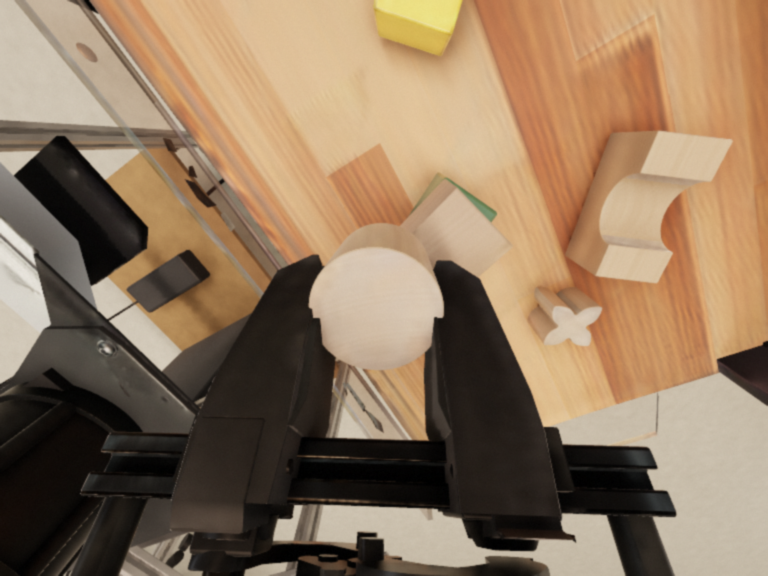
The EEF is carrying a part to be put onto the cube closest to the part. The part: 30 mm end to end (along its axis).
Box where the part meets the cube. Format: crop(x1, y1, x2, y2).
crop(180, 0, 650, 470)
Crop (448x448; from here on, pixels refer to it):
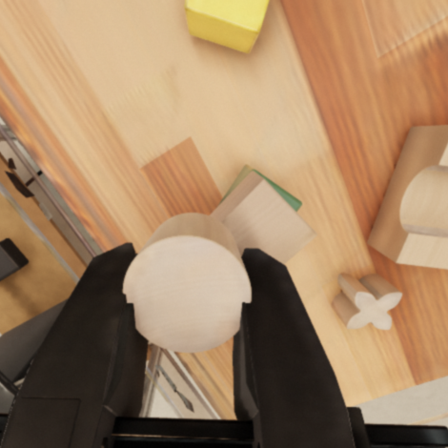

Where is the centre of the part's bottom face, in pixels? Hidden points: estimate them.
(192, 257)

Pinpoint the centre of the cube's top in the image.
(262, 236)

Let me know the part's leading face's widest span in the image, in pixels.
90 px

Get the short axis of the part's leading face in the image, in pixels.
86 px

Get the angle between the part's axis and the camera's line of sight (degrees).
17°

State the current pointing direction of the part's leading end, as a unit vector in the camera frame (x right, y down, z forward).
[0.04, -0.35, 0.94]

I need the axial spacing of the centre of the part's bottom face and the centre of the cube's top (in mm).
22 mm

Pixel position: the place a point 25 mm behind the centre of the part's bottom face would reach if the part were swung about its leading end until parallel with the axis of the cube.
(187, 297)

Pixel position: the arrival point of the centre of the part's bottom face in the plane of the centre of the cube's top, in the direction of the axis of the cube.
(195, 236)

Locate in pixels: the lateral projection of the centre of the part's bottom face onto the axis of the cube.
(274, 258)

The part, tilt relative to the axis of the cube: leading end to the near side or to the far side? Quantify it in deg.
far side, 4°

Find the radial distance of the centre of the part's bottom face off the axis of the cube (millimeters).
25 mm
